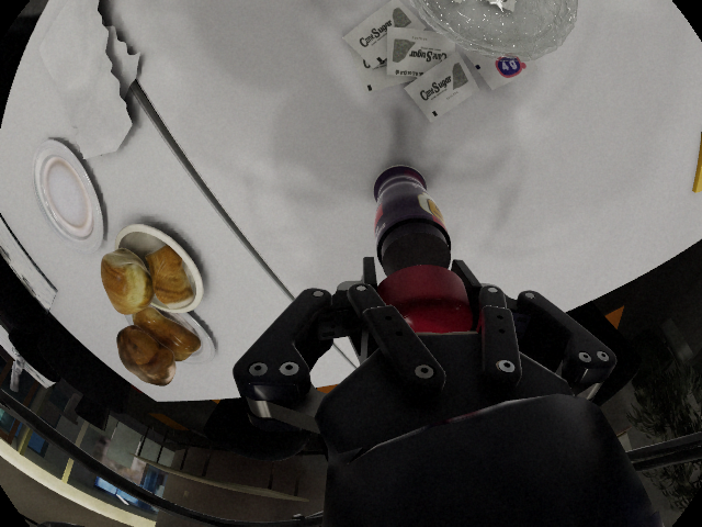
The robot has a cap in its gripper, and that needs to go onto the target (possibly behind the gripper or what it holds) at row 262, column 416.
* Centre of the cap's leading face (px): (419, 300)
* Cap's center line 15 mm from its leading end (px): (422, 322)
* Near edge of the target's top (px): (410, 232)
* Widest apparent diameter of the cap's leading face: 94 px
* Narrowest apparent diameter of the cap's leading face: 63 px
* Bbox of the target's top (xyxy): [382, 232, 450, 287]
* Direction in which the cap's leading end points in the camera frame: [0.04, -0.65, 0.76]
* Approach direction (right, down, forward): [0.05, -0.61, 0.79]
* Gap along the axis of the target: 0.028 m
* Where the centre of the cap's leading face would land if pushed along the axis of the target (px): (413, 267)
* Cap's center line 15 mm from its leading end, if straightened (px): (422, 321)

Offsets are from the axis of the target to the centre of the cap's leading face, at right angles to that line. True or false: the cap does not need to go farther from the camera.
True

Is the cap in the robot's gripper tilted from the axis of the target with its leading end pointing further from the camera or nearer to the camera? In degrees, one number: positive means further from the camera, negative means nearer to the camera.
-3

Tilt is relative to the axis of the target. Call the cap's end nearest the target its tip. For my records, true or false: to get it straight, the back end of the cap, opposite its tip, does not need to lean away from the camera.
True
